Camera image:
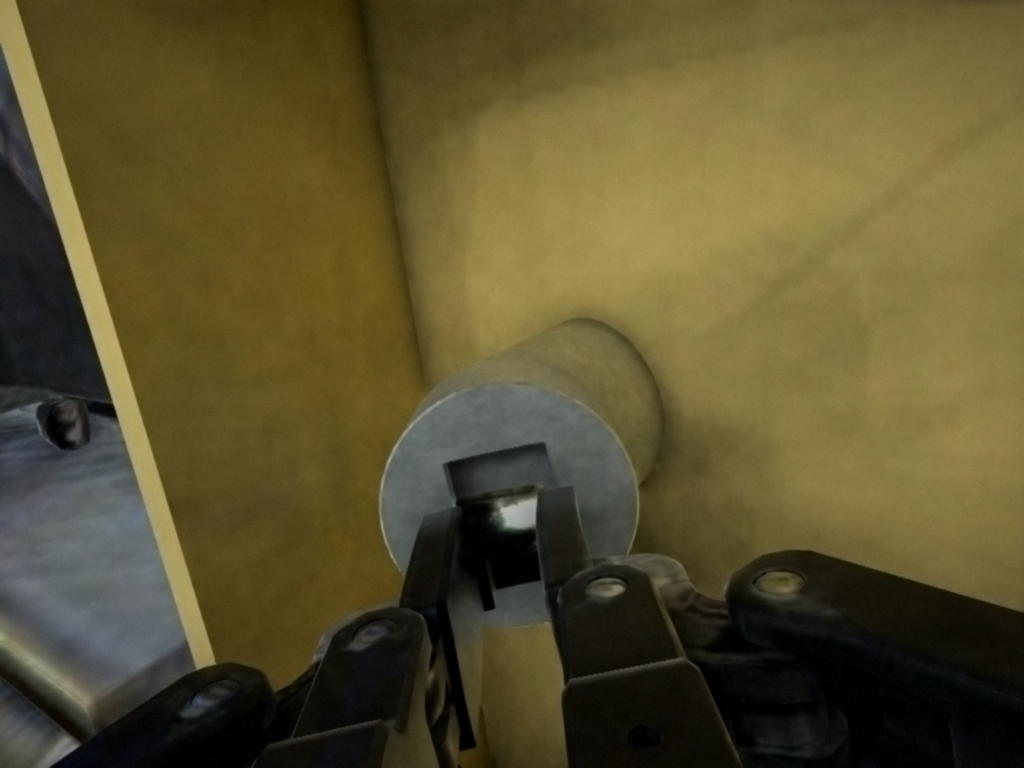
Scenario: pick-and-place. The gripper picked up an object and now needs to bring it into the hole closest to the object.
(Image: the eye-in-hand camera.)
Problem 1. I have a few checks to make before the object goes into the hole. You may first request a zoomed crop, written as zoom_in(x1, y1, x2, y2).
zoom_in(360, 350, 650, 640)
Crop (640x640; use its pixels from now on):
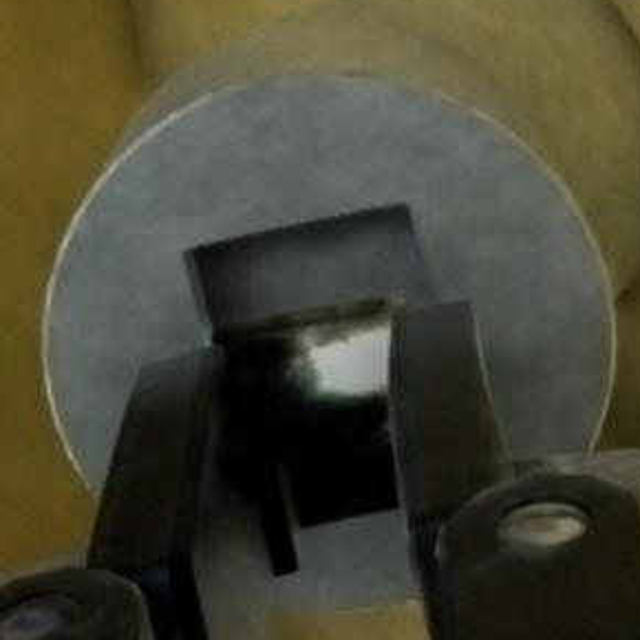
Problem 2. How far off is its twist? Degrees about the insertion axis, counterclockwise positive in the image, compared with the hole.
-2
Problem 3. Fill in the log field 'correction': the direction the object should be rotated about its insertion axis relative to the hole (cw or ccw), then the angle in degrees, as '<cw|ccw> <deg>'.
ccw 2
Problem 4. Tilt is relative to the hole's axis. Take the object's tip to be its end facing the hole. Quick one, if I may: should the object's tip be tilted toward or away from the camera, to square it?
Away
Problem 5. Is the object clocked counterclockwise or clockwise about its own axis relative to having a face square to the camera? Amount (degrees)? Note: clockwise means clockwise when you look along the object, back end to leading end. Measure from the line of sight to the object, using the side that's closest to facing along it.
Counterclockwise, 9°
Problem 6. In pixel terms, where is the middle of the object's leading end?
[336, 410]
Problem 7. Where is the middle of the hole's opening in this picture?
[329, 353]
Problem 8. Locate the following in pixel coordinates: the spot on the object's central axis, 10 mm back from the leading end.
[338, 481]
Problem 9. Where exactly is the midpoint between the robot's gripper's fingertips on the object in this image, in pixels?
[329, 439]
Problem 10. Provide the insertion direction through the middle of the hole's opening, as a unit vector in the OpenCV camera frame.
[0.00, -0.19, 0.98]
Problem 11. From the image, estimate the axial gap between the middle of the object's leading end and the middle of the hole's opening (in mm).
14 mm
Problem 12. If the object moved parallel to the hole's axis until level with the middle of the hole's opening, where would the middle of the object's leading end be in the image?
[336, 350]
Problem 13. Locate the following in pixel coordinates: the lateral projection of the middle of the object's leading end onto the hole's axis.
[329, 413]
